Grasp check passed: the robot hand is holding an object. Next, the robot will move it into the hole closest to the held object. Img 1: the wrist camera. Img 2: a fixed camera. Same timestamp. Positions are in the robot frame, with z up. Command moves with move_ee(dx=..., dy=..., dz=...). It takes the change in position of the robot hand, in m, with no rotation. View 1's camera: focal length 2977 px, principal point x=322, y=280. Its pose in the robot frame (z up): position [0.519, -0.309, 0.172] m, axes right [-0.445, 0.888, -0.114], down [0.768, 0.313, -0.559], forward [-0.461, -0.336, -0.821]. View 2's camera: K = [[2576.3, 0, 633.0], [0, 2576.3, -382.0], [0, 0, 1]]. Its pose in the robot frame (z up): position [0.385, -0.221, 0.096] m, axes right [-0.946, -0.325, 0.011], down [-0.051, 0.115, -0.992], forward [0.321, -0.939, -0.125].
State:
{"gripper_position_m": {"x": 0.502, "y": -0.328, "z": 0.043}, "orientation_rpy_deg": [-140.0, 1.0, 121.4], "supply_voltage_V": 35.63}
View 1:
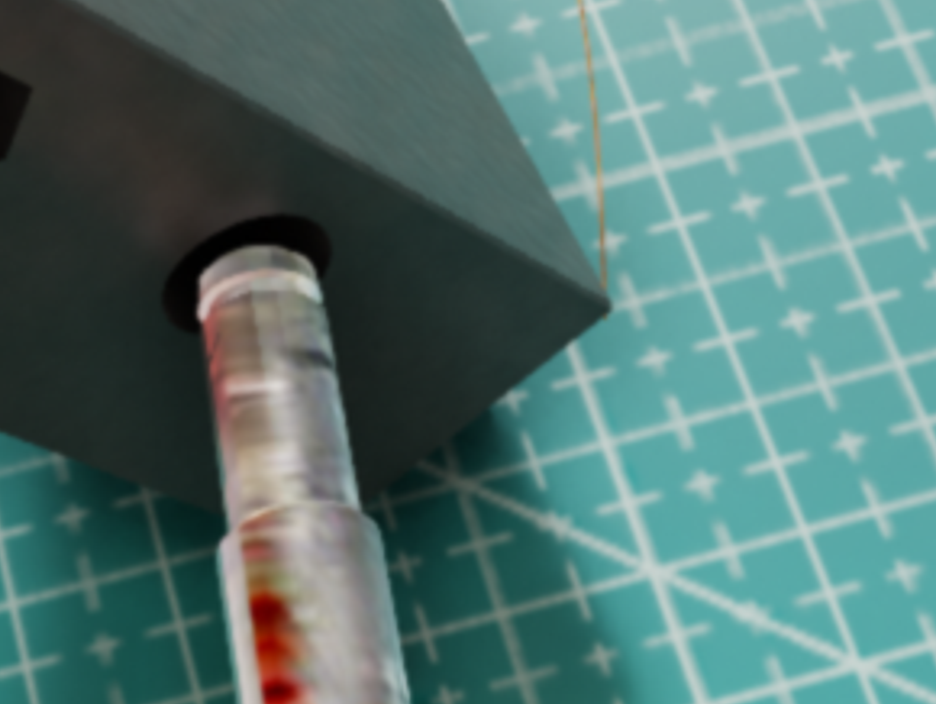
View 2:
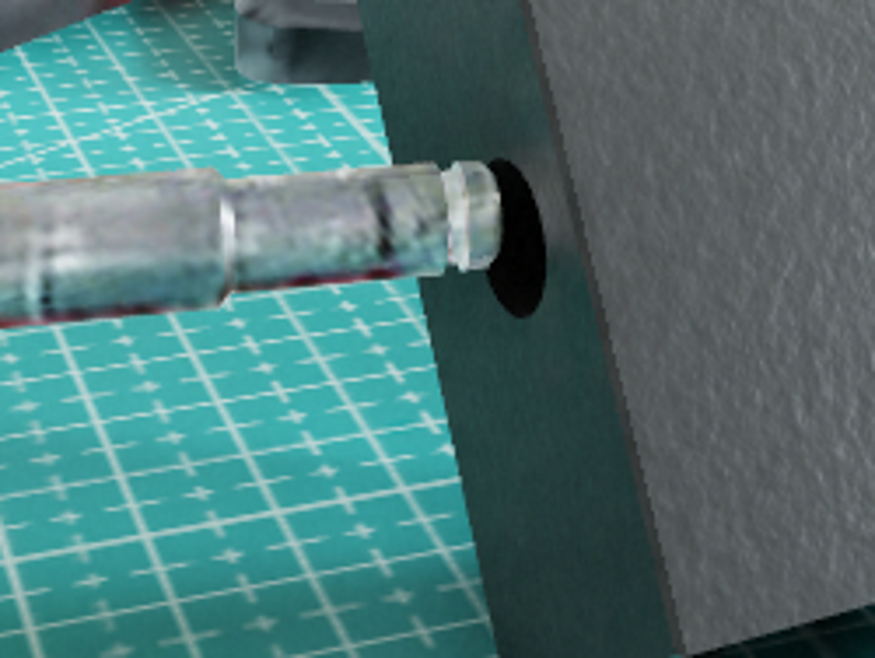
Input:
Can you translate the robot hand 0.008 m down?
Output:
move_ee(dx=0.000, dy=0.000, dz=-0.008)

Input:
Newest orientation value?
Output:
[-140.0, 1.0, 121.4]
